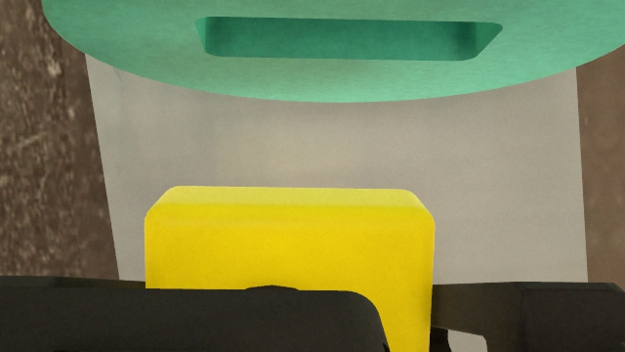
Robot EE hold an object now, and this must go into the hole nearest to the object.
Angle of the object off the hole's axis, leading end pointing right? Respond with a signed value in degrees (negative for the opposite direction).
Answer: 1
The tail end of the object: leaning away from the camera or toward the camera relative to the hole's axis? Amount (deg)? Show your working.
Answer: If it were straight, the object would be seen about 85° from end-on
It's seen about 101° from end-on
Its tail end leans 101 - 85 = 16° away from the camera, so its leading end points toward the camera
Answer: Away, 16°
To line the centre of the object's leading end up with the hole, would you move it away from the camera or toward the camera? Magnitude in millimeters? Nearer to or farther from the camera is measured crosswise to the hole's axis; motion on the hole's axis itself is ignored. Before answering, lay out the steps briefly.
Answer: Leading end at (291, 195), hole at (345, 40)
Gap along the axis ≈ 35.7 mm
Pushed straight in, it lands at (292, 54)
Its miss has a component of 13.8 px away from the camera
Scale that way ≈ 1.21 px/mm
Offset = 13.8 / 1.21 = 11.4 mm
Answer: Toward, 11.4 mm
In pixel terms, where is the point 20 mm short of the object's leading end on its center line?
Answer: (289, 273)
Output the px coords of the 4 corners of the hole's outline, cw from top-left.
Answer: (192, 15), (509, 22), (471, 61), (206, 56)
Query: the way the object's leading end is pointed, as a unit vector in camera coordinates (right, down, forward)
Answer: [0.02, -0.99, -0.17]
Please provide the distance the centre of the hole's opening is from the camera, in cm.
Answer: 17.2 cm
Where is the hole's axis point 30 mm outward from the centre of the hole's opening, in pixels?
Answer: (345, 166)
